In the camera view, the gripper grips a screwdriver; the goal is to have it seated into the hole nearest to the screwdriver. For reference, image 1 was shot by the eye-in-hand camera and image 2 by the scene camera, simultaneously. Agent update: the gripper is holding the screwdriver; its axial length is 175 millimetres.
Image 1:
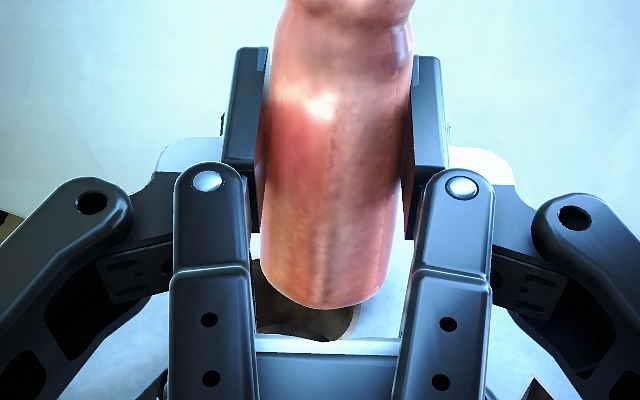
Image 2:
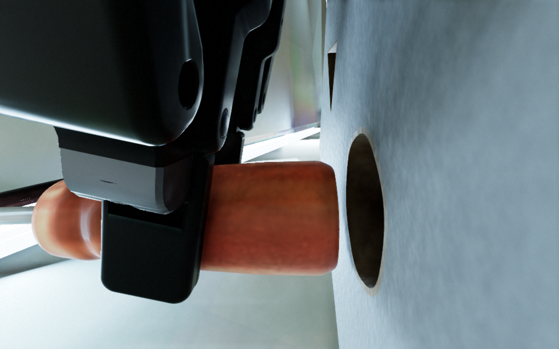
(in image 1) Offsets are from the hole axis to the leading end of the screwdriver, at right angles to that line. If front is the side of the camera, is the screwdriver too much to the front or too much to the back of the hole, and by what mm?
Too much to the back, 6 mm.
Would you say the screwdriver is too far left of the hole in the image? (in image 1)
No
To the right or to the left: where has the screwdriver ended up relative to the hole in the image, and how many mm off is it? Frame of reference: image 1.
To the right, 10 mm
